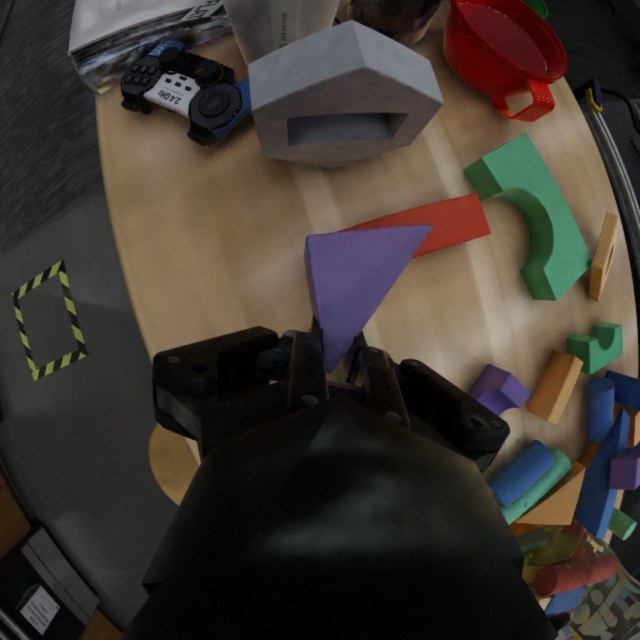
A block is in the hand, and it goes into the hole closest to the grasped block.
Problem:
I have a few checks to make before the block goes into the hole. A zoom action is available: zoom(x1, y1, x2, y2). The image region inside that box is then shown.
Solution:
zoom(170, 20, 540, 390)
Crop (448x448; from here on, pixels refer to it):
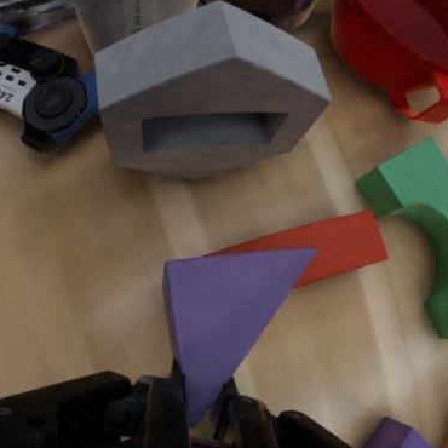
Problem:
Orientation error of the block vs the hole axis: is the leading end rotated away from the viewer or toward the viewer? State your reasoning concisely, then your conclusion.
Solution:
If it were straight, the block would be seen about 82° from end-on
It's seen about 73° from end-on
Its tail end leans 82 - 73 = 9° toward the viewer, so its leading end points away from the viewer
Answer: away
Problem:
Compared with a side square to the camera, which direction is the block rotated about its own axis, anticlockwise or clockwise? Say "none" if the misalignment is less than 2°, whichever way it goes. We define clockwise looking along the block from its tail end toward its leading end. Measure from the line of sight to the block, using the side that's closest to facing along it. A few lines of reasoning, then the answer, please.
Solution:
Across its leading end, its midline runs from [162, 273] to [303, 258]
Square to the camera, that would run from [164, 279] to [308, 251]
So it's rolled about 16° clockwise
Answer: clockwise
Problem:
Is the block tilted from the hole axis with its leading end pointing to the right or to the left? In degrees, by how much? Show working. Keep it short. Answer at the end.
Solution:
Leading end at [236, 264]
50 mm back along its center line: [254, 362]
If it were straight, that would be at [249, 362]
The difference has a component of 4.6 px to the right
At about 2.01 px/mm, that's 4.6 / 2.01 = 2.3 mm
Its tail end leans asin(2.3 / 50) = 3° that way, so its leading end points to the left
Answer: left, 3°
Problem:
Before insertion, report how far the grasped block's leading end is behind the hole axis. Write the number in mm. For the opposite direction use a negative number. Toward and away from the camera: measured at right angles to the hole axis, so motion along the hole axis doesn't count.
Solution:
0.0
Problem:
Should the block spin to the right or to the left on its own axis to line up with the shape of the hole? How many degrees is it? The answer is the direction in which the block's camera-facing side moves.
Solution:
left, 2°
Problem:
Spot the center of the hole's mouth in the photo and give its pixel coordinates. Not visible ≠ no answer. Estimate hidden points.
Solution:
[212, 130]
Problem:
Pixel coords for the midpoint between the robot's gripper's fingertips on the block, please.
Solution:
[197, 380]
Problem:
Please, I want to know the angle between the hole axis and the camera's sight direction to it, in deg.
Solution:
62°
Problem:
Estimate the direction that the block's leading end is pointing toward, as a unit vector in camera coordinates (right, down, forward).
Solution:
[-0.16, -0.99, 0.06]
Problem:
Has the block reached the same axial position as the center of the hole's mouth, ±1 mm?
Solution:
no
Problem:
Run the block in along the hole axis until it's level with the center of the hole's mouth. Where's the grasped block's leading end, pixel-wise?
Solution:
[212, 130]
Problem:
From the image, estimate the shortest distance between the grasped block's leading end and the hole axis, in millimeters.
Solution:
0.1 mm
